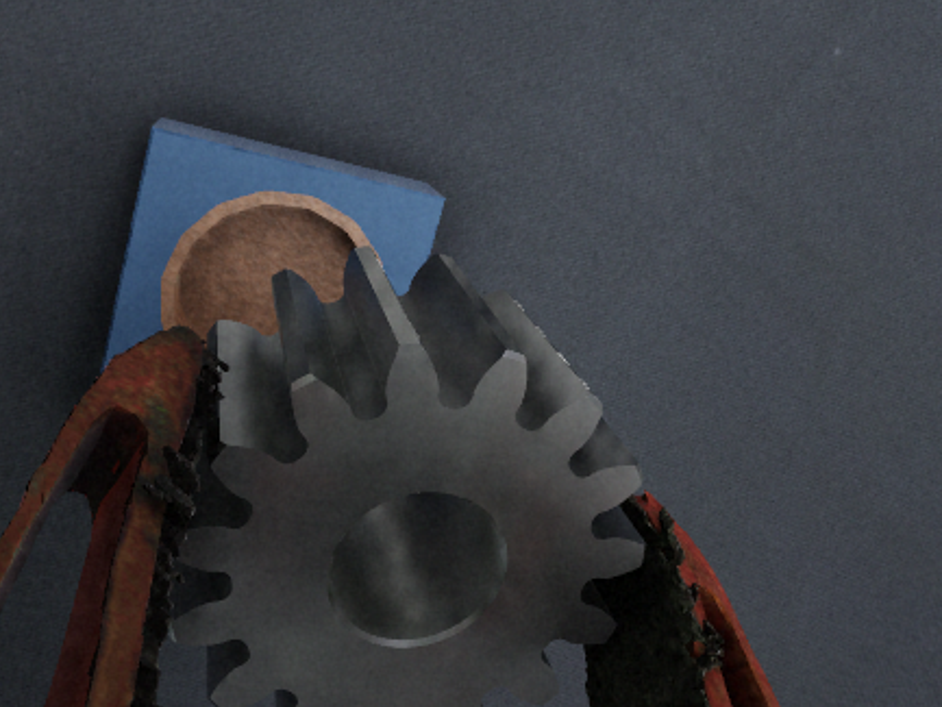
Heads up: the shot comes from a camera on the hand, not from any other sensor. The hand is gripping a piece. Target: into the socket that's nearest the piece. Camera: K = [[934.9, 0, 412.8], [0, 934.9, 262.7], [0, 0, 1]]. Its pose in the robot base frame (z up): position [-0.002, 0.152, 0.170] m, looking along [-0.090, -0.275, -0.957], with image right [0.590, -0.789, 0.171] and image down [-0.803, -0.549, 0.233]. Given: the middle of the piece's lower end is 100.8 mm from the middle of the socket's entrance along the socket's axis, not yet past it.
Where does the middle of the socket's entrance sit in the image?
(275, 302)
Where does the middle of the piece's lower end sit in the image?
(370, 427)
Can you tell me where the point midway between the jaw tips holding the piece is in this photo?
(399, 493)
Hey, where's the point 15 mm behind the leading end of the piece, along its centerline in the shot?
(396, 504)
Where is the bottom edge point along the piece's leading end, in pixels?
(369, 586)
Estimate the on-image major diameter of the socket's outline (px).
200
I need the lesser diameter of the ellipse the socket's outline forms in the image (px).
190
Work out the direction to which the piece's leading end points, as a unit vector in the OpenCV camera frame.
[-0.20, -0.33, 0.92]
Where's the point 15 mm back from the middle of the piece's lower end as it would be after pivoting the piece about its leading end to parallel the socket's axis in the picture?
(391, 490)
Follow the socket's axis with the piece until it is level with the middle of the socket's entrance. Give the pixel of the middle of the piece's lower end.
(310, 237)
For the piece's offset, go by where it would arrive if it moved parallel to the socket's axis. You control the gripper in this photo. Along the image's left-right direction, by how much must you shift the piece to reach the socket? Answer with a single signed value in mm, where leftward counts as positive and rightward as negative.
+8 mm
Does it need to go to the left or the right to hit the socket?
left
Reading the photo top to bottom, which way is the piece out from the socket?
Toward the top
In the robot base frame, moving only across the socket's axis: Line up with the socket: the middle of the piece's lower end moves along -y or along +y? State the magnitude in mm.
2 mm -y
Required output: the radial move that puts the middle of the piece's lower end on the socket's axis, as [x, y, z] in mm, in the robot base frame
[-15.8, -2.1, 0.0]
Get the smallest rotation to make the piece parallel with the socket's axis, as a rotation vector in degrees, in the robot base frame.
[-5, 4, 0]
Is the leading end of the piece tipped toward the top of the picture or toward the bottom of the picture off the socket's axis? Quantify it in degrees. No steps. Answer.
6° up
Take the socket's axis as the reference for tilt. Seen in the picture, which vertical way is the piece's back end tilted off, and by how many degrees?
Down, 6°
